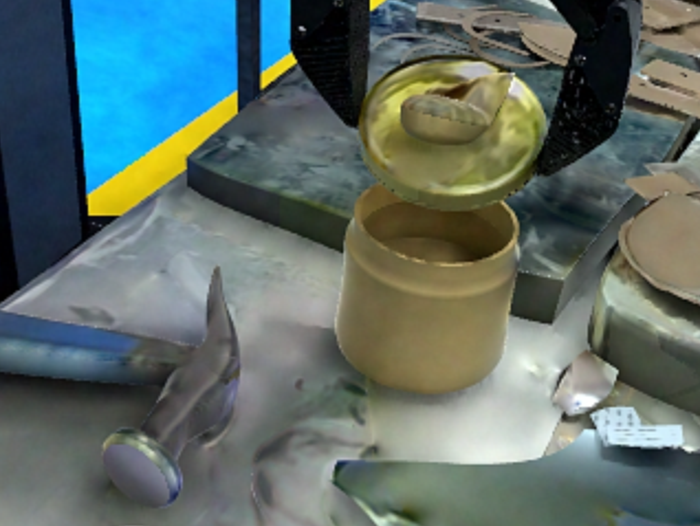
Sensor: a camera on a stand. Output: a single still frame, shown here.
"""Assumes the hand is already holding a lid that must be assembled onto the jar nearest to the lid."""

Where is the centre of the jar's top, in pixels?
[437, 216]
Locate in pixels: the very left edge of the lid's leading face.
[359, 125]
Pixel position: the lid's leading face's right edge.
[545, 147]
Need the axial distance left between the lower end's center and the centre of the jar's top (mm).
44.0
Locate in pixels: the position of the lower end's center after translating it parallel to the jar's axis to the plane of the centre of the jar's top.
[438, 217]
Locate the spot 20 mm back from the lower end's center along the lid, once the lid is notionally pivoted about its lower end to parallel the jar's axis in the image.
[458, 96]
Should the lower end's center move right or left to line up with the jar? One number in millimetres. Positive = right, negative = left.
-0.9
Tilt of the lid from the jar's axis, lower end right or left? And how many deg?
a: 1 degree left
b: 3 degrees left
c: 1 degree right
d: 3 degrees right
d
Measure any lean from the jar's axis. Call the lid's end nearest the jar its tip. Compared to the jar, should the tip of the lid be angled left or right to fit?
Left.
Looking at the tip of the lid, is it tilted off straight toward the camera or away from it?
Away
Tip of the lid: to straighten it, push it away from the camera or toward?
Toward
